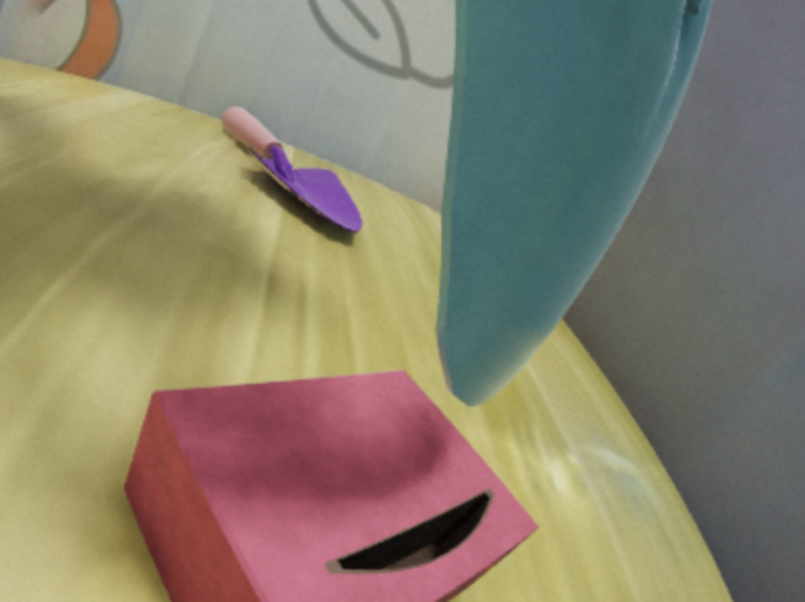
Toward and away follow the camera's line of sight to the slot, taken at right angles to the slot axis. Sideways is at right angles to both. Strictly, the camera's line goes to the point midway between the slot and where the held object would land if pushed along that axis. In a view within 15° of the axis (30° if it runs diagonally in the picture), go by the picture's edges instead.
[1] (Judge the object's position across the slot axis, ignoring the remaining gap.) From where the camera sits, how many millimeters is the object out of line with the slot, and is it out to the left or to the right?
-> 9.7 mm, to the left

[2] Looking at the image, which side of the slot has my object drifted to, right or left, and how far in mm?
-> Left, 9.7 mm

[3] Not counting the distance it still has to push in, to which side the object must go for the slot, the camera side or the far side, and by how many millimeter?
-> To the camera side, 3.8 mm.

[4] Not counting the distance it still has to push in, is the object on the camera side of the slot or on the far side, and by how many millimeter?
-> On the far side, 3.8 mm.

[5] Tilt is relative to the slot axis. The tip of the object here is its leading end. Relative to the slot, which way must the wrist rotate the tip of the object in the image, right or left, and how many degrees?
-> Left, 4 degrees
